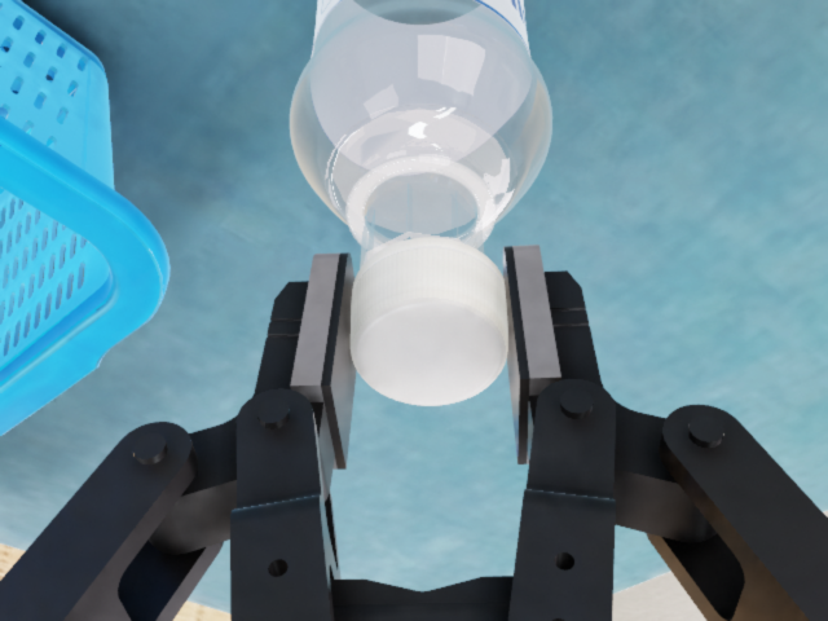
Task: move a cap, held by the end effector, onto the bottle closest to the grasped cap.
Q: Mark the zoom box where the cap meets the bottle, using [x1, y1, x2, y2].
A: [330, 170, 580, 420]
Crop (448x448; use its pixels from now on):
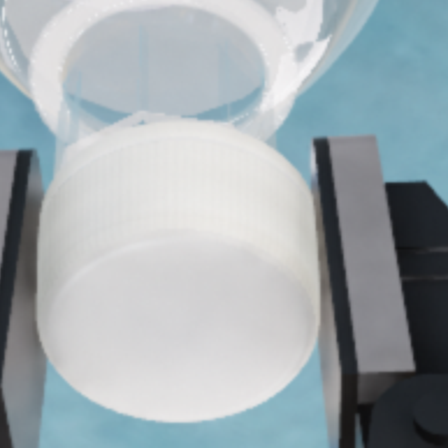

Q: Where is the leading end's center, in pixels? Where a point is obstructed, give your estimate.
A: (178, 227)

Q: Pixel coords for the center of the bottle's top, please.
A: (164, 191)

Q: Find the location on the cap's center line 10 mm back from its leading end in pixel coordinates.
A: (178, 290)

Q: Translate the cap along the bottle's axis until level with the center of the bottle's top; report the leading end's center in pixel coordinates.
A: (178, 206)

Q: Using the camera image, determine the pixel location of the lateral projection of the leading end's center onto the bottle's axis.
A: (164, 212)

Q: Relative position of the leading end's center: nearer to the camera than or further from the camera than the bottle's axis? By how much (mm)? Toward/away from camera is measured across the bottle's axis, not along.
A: 3 mm further

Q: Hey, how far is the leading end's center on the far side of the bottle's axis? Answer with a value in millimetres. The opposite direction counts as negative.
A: 3

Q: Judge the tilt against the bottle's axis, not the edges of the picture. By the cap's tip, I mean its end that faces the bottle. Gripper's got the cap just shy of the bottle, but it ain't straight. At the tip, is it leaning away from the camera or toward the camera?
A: Away

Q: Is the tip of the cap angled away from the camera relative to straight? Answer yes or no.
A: yes

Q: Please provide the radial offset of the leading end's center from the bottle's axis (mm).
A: 3
